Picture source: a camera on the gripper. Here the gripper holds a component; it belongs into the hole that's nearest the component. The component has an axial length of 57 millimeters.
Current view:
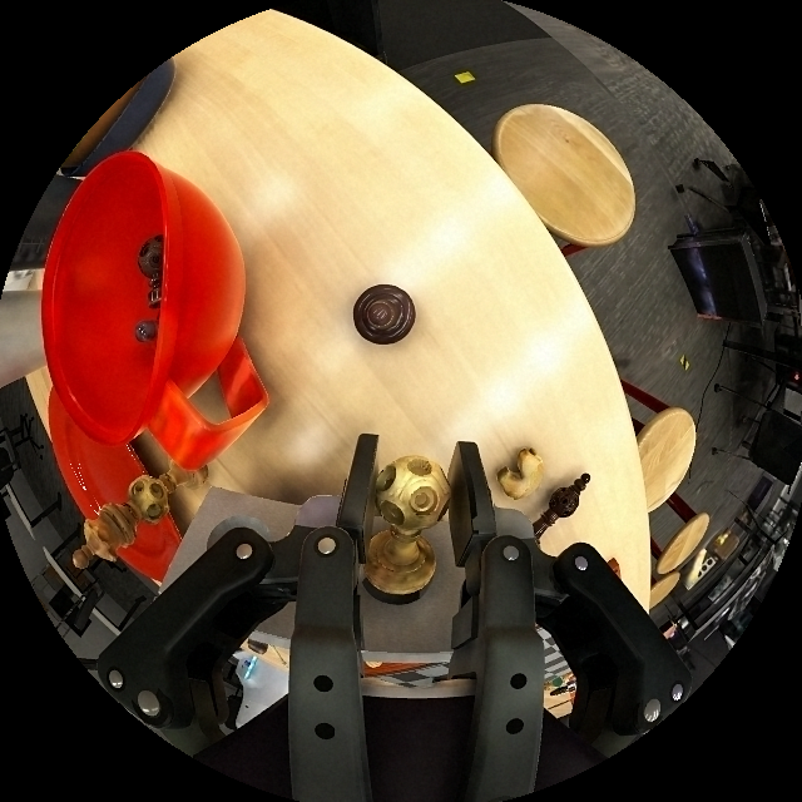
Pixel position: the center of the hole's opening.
(396,570)

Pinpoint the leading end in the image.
(398,565)

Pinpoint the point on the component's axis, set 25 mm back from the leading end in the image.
(405,531)

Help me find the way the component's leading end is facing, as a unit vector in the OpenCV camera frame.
[-0.12, 0.91, 0.41]

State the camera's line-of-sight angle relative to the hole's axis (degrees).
25

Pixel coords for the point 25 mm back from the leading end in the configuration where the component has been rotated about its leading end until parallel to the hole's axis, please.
(406,538)

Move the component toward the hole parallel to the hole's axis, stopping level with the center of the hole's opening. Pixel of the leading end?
(397,569)

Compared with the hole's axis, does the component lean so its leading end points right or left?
right

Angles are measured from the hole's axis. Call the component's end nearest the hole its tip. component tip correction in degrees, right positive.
-3

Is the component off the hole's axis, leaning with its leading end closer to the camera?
yes

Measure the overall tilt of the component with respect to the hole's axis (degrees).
8
